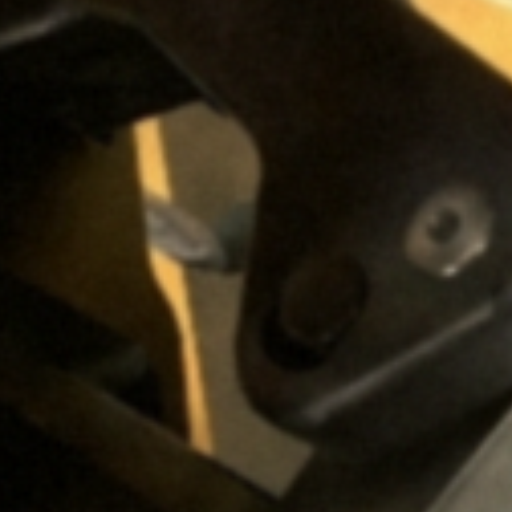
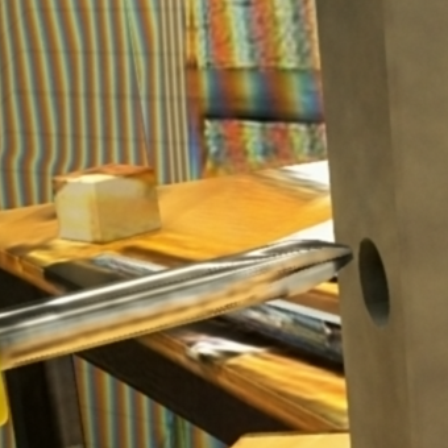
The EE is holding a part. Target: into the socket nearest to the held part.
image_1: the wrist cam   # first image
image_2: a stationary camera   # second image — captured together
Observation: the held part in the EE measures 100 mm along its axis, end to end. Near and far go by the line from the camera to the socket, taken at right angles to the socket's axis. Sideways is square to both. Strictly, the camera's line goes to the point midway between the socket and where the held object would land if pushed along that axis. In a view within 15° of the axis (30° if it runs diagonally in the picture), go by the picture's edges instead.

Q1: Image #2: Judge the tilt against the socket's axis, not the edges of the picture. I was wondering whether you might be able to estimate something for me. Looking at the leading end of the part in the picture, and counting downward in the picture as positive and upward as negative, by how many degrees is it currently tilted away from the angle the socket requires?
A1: -4°

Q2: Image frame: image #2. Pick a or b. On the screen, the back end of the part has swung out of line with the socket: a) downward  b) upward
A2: a

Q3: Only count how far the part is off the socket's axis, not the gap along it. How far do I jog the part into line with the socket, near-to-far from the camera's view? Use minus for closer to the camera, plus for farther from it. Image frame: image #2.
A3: +2.8 mm

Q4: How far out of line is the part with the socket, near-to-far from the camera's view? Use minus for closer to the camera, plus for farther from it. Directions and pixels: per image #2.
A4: -2.8 mm

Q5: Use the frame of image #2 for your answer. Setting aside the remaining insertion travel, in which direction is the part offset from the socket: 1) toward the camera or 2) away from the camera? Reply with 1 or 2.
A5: 1

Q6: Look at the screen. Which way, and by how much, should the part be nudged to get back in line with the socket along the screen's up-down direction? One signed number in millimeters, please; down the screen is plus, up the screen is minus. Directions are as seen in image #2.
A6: +3.7 mm

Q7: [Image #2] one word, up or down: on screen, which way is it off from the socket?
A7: up
